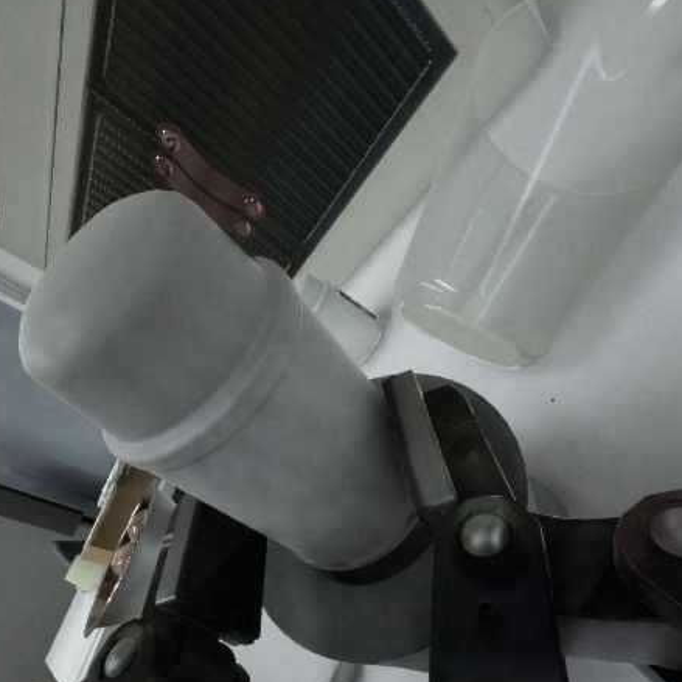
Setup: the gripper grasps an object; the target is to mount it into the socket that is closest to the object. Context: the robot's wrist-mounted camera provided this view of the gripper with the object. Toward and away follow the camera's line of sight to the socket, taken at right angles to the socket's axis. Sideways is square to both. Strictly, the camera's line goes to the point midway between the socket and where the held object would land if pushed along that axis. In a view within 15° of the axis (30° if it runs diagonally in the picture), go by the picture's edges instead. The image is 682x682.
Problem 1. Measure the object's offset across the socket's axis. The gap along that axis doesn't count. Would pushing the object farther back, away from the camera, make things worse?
Yes
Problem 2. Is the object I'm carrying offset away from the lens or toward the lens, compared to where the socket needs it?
It's offset away from the lens.
